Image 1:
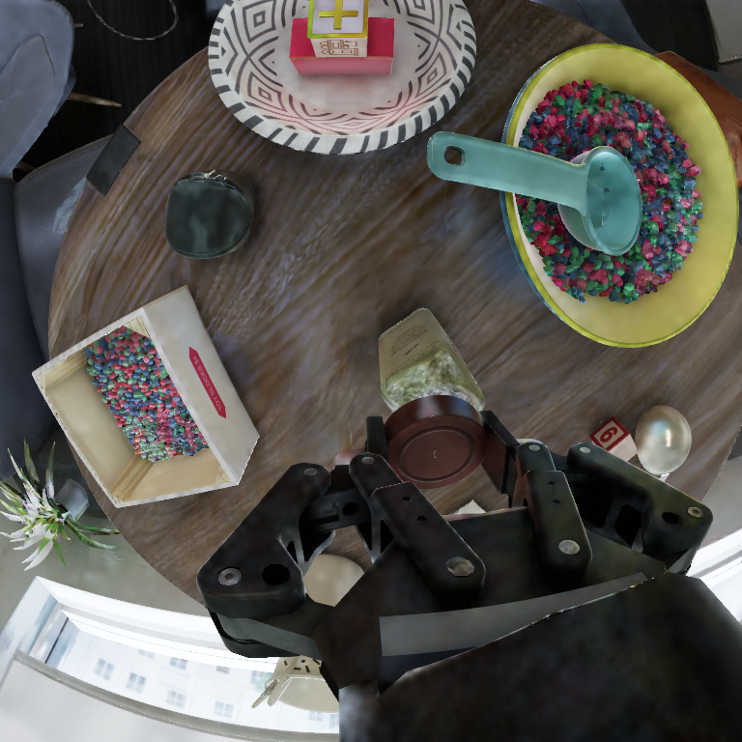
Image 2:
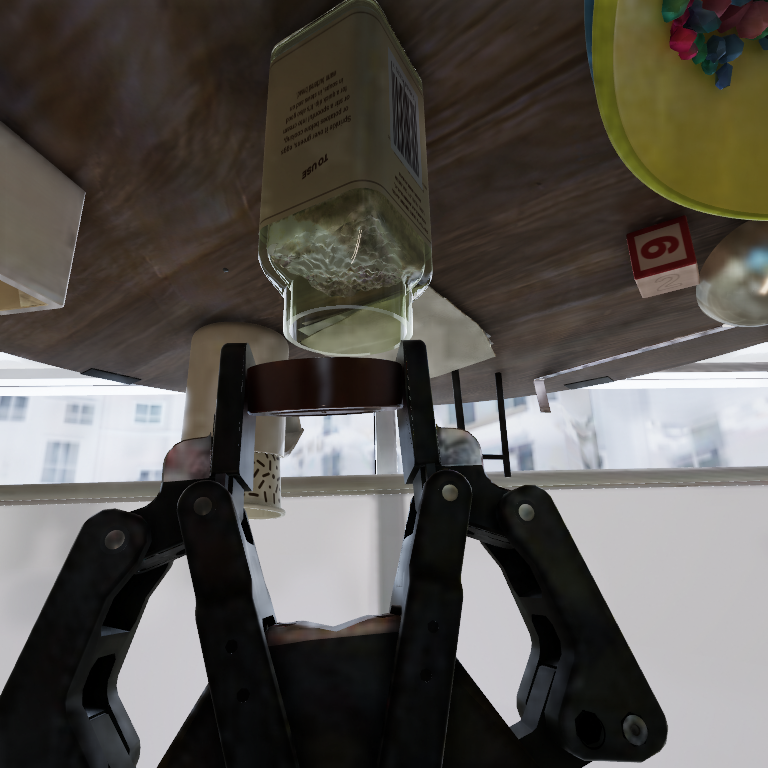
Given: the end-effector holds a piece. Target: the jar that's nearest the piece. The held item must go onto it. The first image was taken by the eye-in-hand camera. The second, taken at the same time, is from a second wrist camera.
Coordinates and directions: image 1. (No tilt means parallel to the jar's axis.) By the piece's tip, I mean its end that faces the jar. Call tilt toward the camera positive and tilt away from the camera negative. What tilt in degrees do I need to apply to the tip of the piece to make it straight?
-11°
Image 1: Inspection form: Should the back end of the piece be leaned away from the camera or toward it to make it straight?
The back end should be leaned 11° toward the camera.
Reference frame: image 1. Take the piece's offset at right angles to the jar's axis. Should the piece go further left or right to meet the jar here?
right
